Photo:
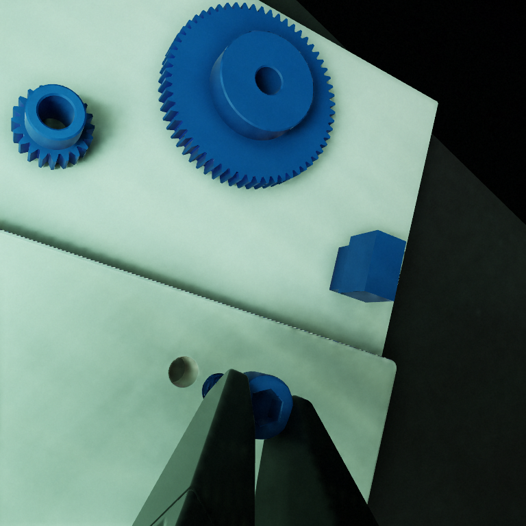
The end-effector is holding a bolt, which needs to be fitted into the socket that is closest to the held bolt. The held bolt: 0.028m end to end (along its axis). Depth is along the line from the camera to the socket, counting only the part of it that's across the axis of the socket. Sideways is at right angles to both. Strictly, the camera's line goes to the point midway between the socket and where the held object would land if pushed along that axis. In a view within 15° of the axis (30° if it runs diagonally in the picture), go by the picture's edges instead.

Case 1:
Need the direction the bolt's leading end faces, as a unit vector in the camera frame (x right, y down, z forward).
[-0.42, 0.08, 0.91]
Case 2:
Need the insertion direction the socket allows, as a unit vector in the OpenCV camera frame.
[-0.41, 0.09, 0.91]
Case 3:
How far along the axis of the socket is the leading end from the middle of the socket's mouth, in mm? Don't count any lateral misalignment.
31.8 mm
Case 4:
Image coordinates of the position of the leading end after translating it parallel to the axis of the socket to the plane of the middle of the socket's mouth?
(180, 377)
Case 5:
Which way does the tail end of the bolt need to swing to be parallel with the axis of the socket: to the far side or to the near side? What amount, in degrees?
1 deg to the near side
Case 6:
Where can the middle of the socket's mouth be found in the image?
(183, 371)
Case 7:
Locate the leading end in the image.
(216, 389)
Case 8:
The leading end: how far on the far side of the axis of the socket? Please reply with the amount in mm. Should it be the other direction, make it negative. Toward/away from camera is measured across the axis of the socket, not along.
-0.3
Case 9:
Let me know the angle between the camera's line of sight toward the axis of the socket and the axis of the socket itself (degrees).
17
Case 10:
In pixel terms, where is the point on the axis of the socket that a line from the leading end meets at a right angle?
(220, 383)
